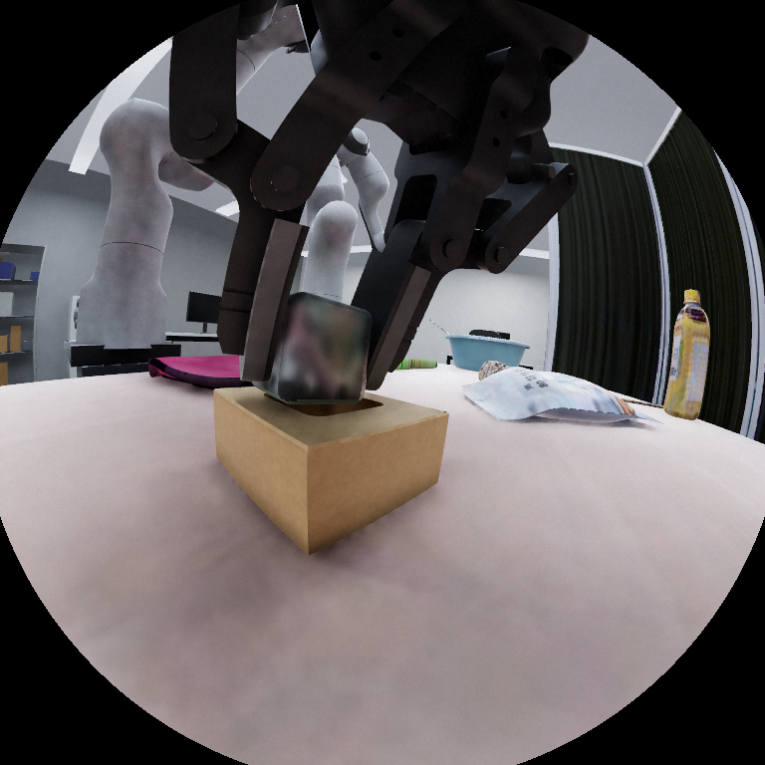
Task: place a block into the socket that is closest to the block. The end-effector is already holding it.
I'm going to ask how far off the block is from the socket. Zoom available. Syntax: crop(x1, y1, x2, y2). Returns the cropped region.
crop(130, 230, 410, 510)
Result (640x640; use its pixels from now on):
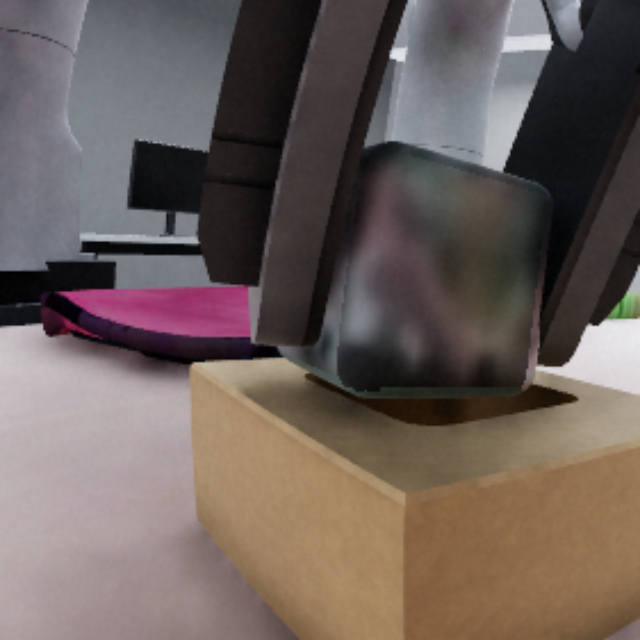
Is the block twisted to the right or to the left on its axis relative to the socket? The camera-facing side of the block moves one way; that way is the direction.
Left
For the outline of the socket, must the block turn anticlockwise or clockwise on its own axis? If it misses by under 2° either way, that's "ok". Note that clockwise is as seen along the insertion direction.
Anticlockwise
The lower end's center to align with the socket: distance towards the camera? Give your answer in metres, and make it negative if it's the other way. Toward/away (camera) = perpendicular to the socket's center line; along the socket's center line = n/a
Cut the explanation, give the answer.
-0.0035
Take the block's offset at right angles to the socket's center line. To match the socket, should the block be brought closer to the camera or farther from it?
Farther
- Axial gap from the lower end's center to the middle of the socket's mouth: 0.0012 m
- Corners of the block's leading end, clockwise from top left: [268, 358], [428, 365], [545, 402], [351, 403]
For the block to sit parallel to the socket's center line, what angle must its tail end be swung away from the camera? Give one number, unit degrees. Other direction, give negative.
-2.7
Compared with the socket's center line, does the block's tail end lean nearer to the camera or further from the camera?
Further
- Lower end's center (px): [398, 380]
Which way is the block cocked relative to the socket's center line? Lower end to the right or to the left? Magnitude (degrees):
Left, 3.0°
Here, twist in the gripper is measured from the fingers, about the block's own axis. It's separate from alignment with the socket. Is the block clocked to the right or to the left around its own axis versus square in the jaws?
Right
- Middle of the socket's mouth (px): [439, 386]
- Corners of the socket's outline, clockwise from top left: [289, 371], [452, 361], [600, 401], [418, 429]
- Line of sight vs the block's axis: 81.2°
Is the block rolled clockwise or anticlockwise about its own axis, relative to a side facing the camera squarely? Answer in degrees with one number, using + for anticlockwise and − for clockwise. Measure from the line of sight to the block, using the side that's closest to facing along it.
+29.9
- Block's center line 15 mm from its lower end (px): [414, 254]
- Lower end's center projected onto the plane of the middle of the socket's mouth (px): [397, 390]
